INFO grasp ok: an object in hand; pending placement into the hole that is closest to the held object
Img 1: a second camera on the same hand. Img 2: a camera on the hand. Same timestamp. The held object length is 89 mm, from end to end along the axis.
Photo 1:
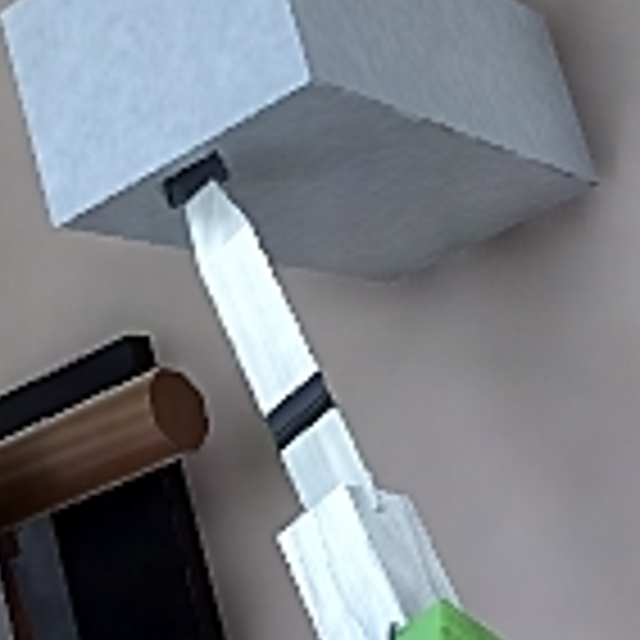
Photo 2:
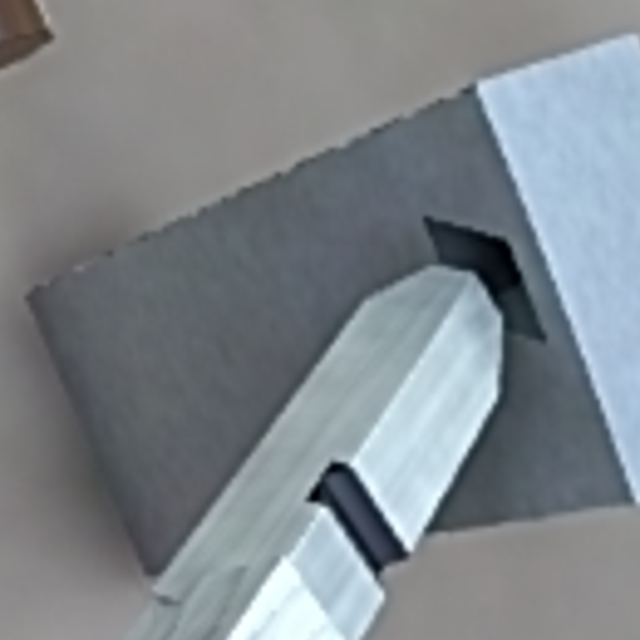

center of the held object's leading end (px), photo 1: [202, 201]
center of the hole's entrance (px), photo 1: [193, 181]
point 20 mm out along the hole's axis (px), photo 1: [228, 307]
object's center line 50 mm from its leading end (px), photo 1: [330, 482]
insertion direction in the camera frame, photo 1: [-0.27, -0.94, 0.20]
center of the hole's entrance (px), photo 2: [484, 278]
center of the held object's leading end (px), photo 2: [467, 291]
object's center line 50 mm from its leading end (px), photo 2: [279, 583]
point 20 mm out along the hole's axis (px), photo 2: [373, 334]
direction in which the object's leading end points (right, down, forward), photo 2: [0.49, -0.63, 0.61]
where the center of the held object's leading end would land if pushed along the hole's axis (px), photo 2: [485, 282]
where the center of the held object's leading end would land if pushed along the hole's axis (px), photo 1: [196, 179]

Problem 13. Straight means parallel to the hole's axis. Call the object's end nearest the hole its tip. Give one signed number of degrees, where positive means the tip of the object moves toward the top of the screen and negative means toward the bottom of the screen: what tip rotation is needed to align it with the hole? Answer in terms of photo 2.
-17

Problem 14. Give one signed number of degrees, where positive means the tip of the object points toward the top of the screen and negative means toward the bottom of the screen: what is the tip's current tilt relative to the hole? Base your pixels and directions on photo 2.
17

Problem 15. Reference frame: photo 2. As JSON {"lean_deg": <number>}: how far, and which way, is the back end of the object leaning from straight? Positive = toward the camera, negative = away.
{"lean_deg": 8}

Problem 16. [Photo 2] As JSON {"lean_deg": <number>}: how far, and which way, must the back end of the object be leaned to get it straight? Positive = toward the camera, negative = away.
{"lean_deg": -8}
